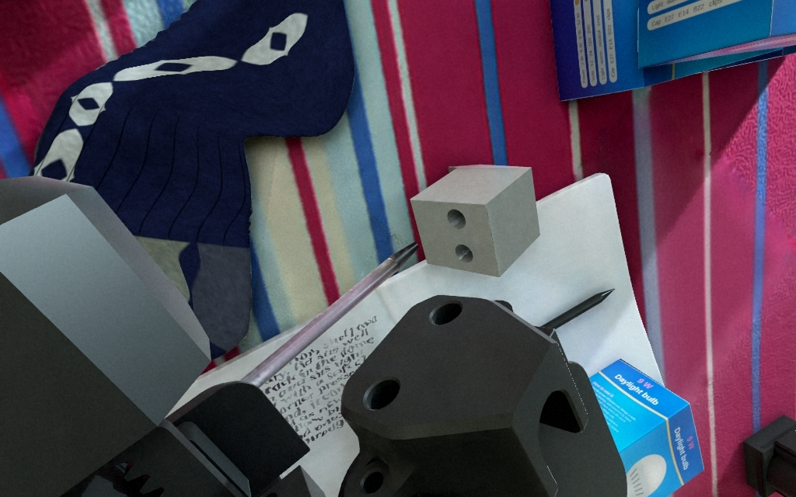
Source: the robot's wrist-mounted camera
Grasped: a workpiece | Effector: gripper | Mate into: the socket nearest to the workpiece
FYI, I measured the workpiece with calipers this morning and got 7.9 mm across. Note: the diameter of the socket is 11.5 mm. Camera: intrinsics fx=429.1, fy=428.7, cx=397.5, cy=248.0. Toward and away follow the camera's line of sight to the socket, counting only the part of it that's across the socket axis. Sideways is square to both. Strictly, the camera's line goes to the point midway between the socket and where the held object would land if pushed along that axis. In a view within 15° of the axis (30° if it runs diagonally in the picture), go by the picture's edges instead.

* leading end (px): (417, 243)
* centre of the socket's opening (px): (456, 219)
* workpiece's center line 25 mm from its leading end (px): (381, 274)
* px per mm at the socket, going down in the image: 1.9
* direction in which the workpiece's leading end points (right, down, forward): [0.70, -0.57, 0.42]
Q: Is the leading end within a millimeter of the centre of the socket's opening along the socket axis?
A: no
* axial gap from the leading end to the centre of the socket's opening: 26.9 mm
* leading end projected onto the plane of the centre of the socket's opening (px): (448, 219)
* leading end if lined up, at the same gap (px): (425, 243)
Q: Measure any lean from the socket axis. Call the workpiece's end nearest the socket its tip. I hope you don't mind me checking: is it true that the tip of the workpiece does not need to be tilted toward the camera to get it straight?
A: Yes
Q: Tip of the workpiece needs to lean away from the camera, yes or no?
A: Yes
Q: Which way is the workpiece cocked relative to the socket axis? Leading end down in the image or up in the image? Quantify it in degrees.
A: 2° up
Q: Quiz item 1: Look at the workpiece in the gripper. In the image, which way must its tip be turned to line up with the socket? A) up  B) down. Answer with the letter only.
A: B
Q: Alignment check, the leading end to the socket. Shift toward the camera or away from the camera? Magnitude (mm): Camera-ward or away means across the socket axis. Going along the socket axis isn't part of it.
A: 4.9 mm toward
